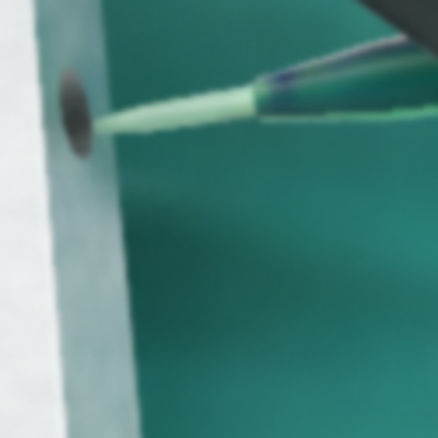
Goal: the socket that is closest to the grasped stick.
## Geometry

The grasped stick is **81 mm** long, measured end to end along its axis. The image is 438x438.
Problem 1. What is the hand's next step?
Shift the grasped stick 1.3 mm up in the image and 2.1 mm away from the camera. Then guide it straight in.
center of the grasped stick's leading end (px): [96, 126]
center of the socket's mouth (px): [75, 113]
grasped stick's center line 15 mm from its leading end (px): [282, 96]
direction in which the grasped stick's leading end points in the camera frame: [-0.93, 0.18, 0.31]
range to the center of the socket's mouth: 14.9 cm
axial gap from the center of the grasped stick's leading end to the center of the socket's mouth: 2.2 mm
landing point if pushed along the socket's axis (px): [71, 130]
